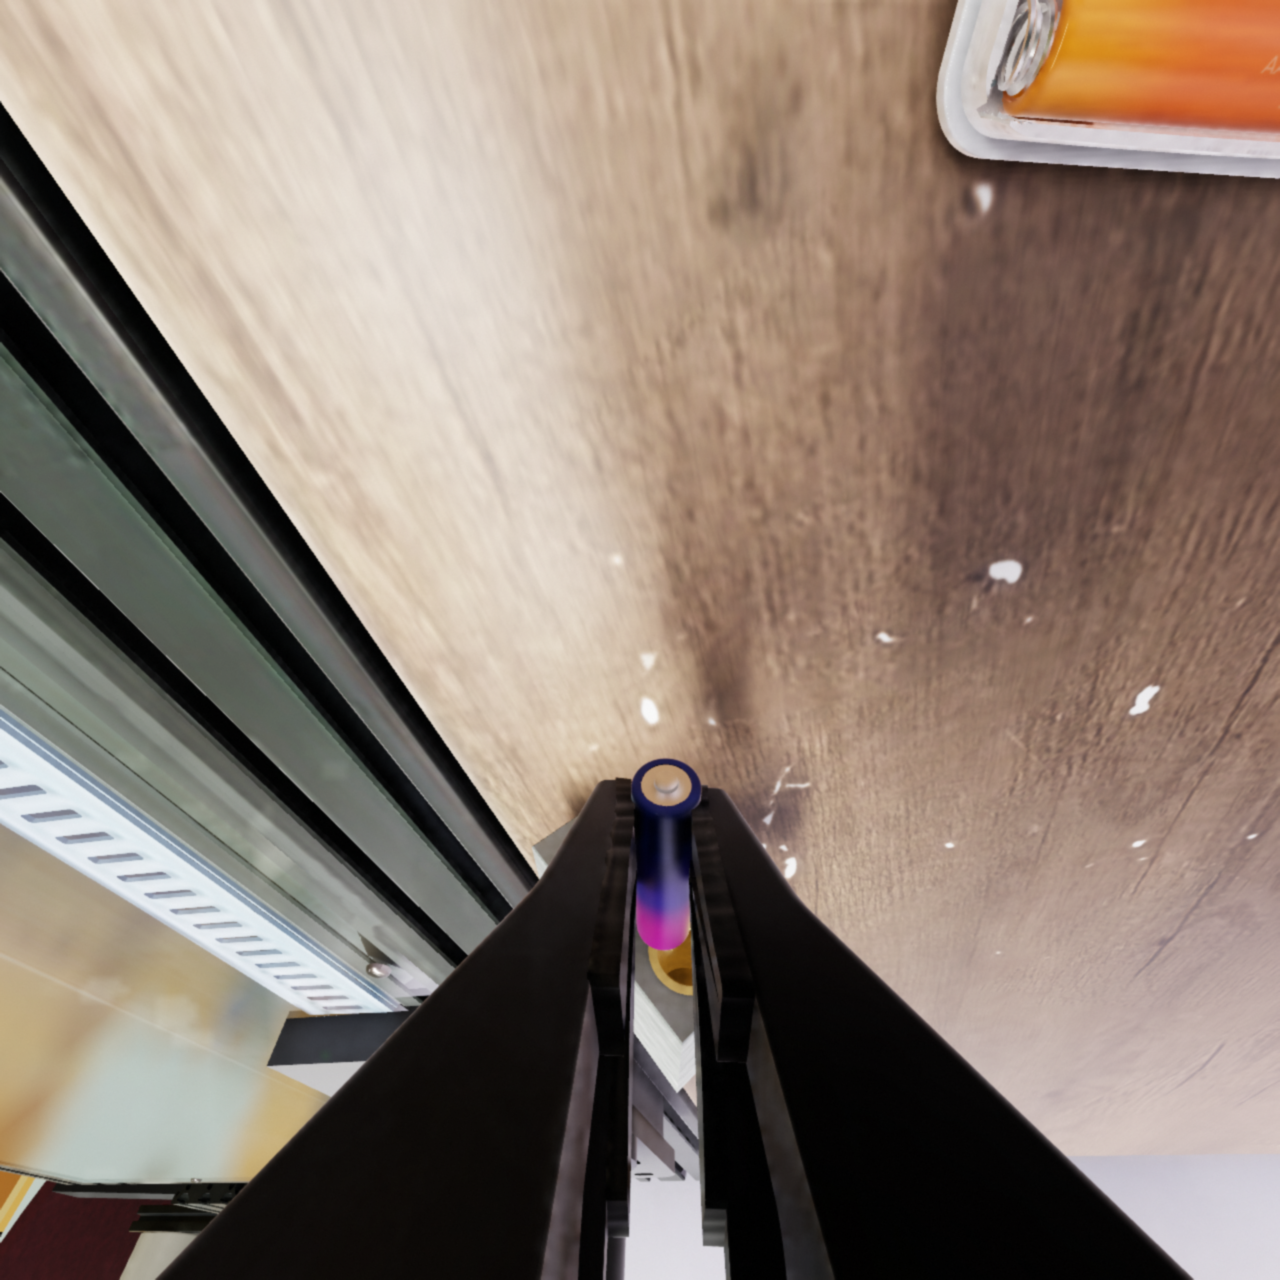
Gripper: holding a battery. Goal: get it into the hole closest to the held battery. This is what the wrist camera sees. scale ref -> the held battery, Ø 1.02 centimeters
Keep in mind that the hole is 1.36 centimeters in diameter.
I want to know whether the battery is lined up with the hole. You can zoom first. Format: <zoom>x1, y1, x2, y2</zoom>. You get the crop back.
<zoom>540, 820, 790, 1070</zoom>
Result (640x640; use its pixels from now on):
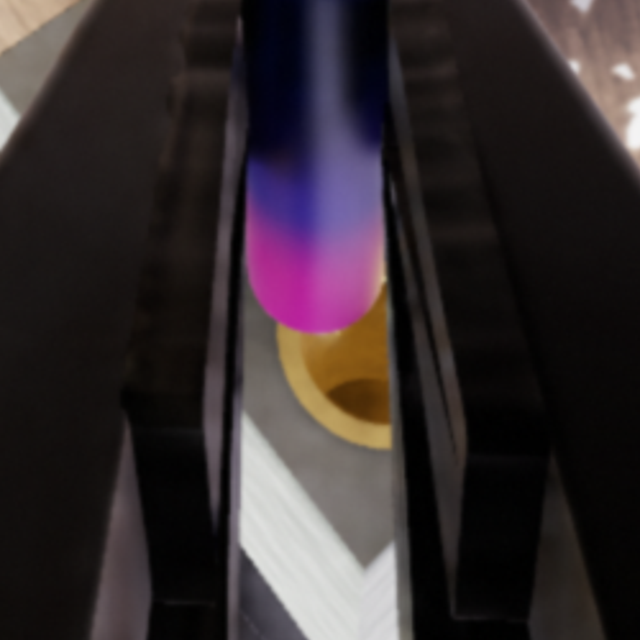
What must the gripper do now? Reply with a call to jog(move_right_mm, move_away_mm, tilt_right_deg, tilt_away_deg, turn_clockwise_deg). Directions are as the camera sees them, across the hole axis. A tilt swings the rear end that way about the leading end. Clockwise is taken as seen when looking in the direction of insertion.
jog(5.5, 0.7, 0, -1, 0)
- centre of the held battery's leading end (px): (315, 267)
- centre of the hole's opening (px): (383, 332)
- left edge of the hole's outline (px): (298, 322)
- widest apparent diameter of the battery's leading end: 139 px
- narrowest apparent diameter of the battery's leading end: 135 px
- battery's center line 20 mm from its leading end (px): (318, 127)
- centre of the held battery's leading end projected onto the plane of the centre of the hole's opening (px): (313, 333)
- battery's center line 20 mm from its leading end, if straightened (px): (319, 130)
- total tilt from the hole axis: 1 degree
